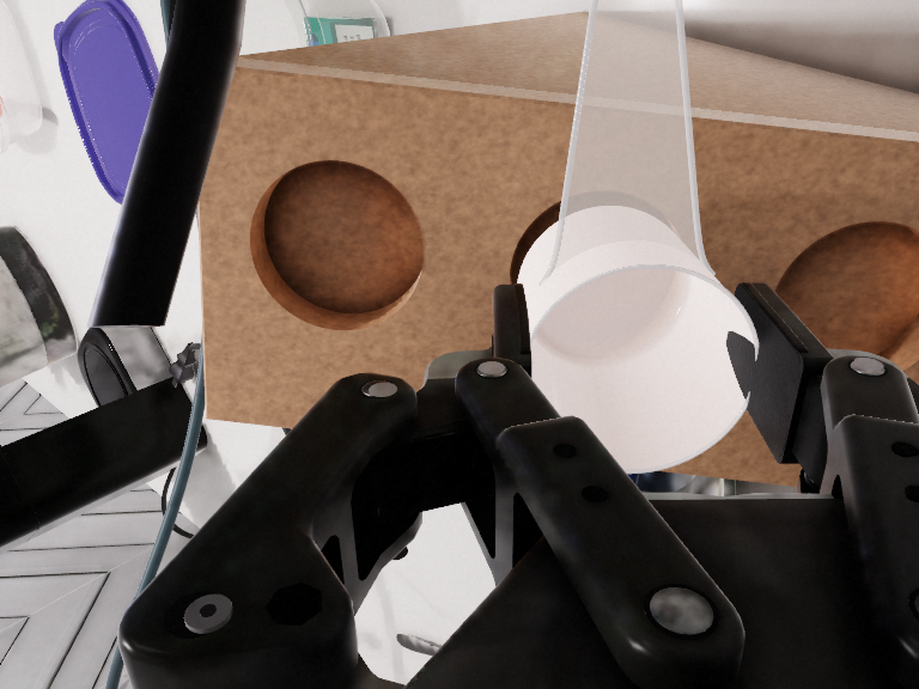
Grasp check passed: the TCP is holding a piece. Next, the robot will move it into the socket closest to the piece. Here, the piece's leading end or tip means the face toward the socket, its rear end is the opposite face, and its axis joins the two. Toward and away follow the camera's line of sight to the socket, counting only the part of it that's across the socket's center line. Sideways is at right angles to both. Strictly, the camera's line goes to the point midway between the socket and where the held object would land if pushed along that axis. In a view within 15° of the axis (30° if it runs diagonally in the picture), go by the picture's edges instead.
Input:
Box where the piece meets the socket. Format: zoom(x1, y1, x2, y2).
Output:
zoom(360, 80, 680, 400)
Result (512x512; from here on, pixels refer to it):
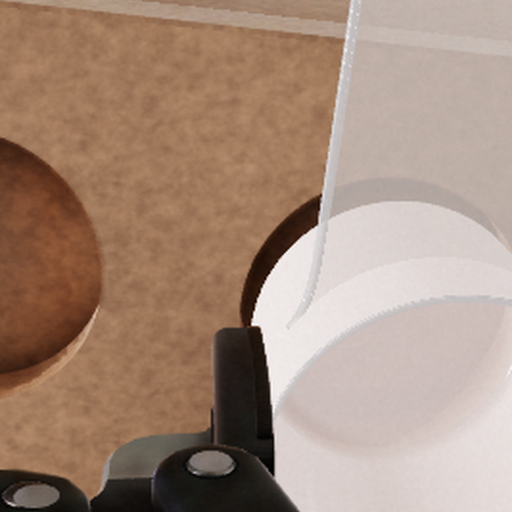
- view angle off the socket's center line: 20°
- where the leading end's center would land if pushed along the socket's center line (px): [382, 318]
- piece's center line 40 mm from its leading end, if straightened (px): [423, 429]
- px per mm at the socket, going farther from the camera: 5.7
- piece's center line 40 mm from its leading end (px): [434, 445]

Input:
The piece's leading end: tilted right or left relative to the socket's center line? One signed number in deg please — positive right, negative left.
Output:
-1
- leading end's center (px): [387, 330]
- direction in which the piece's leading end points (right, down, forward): [0.01, -0.45, 0.89]
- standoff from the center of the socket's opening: 6.1 mm

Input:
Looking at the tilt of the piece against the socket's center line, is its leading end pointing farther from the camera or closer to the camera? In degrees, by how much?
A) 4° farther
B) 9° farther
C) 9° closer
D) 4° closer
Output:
D

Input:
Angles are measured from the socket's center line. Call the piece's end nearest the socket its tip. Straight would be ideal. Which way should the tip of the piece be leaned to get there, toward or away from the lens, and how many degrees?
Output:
Away from the lens, 4°
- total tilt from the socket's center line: 4°
